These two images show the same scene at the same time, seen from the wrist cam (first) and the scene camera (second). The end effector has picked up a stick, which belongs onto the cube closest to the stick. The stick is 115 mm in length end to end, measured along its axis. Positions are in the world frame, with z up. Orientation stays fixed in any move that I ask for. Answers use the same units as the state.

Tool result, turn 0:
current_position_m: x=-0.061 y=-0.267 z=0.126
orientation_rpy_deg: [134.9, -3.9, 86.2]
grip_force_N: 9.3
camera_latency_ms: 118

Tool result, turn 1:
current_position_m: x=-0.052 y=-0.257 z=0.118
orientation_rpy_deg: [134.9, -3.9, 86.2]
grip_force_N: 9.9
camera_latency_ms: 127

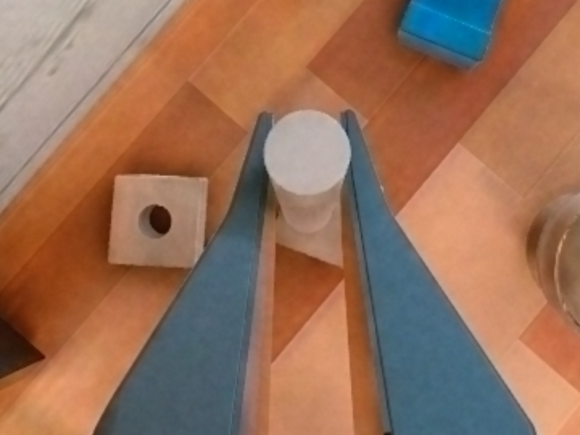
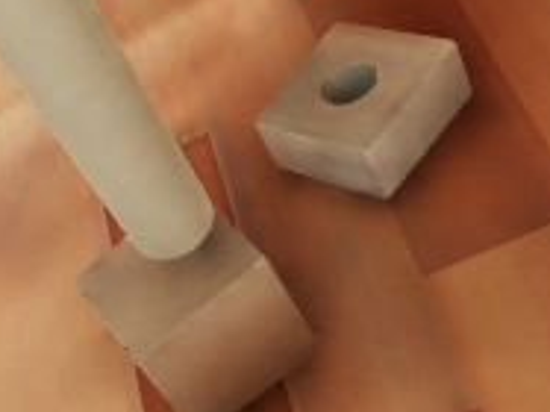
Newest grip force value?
9.9 N

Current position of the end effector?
x=-0.052 y=-0.257 z=0.118

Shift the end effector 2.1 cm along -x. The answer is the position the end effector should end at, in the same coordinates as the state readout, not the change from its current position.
x=-0.073 y=-0.257 z=0.118

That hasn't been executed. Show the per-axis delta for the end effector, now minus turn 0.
x=0.009 y=0.010 z=-0.008
